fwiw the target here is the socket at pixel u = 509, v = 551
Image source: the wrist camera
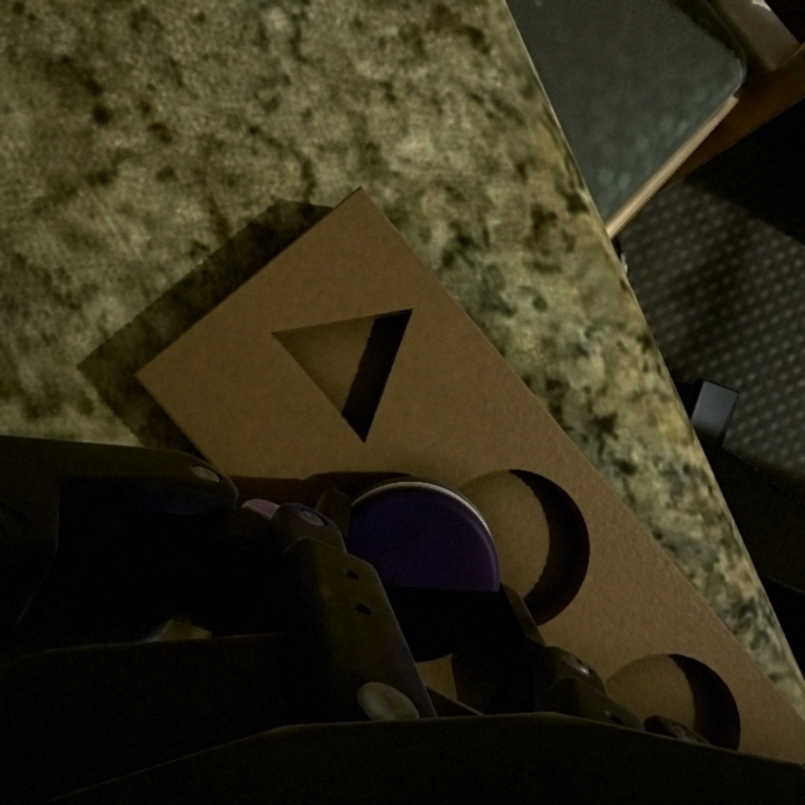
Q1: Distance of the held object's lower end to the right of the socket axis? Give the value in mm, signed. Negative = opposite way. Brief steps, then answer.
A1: Leading end at x=410, y=557, socket at x=509, y=551
Gap along the axis ≈ 3.5 mm
Pushed straight in, it lands at x=409, y=554
Its miss has a component of 100.6 px to the left
Scale that way ≈ 4.02 px/mm
Offset = 100.6 / 4.02 = 25.0 mm
=> -25.0
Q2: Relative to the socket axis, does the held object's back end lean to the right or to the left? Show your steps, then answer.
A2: Leading end at x=410, y=557
10 mm back along its center line: x=410, y=572
If it were straight, that would be at x=413, y=568
The difference has a component of 3.3 px to the left
At about 4.42 px/mm, that's 3.3 / 4.42 = 0.7 mm
Its back end leans asin(0.7 / 10) = 4° that way, so its leading end points to the right
=> Left
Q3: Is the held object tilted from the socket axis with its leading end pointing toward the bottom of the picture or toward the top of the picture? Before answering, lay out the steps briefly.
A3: Leading end at x=410, y=557
10 mm back along its center line: x=410, y=572
If it were straight, that would be at x=413, y=568
The difference has a component of 3.9 px toward the bottom of the picture
At about 4.42 px/mm, that's 3.9 / 4.42 = 0.9 mm
Its back end leans asin(0.9 / 10) = 5° that way, so its leading end points toward the top of the picture
=> Up
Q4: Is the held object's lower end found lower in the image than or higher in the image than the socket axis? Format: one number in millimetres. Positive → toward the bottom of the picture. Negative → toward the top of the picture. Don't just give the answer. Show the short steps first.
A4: Leading end at x=410, y=557, socket at x=509, y=551
Gap along the axis ≈ 3.5 mm
Pushed straight in, it lands at x=409, y=554
Its miss has a component of 1.5 px toward the bottom of the picture
Scale that way ≈ 4.03 px/mm
Offset = 1.5 / 4.03 = 0.4 mm
=> 0.4
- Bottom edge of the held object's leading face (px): x=410, y=637
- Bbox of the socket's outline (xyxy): [428, 469, 589, 632]
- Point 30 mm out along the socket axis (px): x=543, y=586
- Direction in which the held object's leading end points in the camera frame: [0.01, -0.10, 0.99]
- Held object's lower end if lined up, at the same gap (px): x=512, y=554
